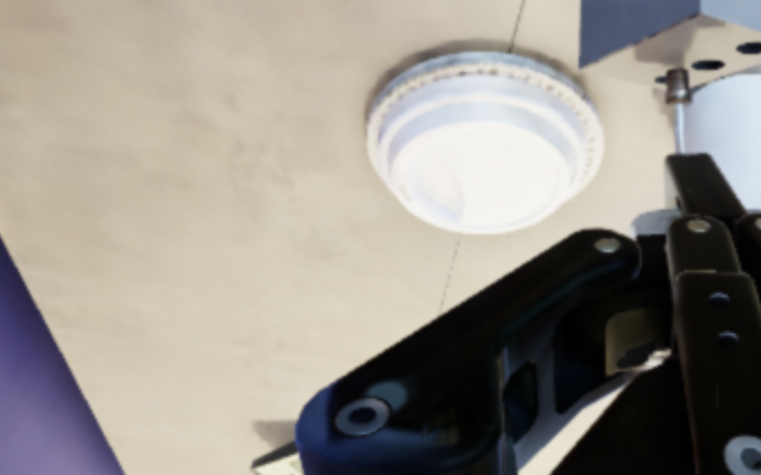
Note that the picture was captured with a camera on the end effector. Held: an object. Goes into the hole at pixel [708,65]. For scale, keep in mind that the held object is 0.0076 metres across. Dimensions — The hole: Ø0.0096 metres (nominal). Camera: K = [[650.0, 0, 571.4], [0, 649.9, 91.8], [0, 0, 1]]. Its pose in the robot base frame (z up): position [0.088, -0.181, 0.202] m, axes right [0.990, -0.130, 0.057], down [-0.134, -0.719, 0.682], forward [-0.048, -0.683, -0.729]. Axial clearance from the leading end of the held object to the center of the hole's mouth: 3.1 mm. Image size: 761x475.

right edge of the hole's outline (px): [725, 64]
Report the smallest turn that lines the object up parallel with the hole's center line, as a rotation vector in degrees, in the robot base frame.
[3, -2, 0]
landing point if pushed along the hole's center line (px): [676, 62]
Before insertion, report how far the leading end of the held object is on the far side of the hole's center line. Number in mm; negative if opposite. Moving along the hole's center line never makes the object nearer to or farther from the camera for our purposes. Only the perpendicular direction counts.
-4
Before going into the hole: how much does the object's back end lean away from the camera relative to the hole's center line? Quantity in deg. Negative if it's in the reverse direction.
-3
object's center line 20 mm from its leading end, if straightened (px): [678, 142]
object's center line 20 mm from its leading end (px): [681, 141]
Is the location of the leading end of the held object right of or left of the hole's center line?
left
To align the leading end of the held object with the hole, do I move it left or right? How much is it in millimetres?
right, 9 mm
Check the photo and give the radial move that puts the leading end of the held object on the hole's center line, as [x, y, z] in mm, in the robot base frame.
[8.9, -3.0, -0.3]
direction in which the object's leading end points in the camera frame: [0.00, -0.94, 0.34]
